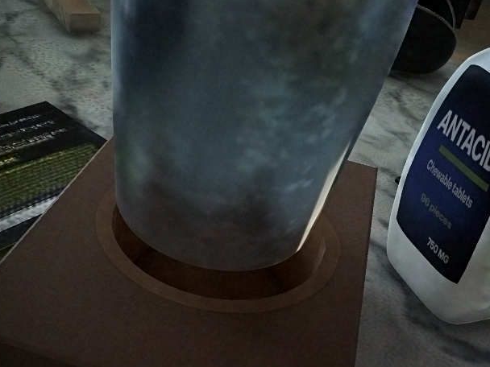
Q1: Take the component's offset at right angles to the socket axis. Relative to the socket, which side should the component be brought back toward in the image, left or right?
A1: Right
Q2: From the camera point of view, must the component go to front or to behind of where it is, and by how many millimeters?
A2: To behind, 8.6 mm
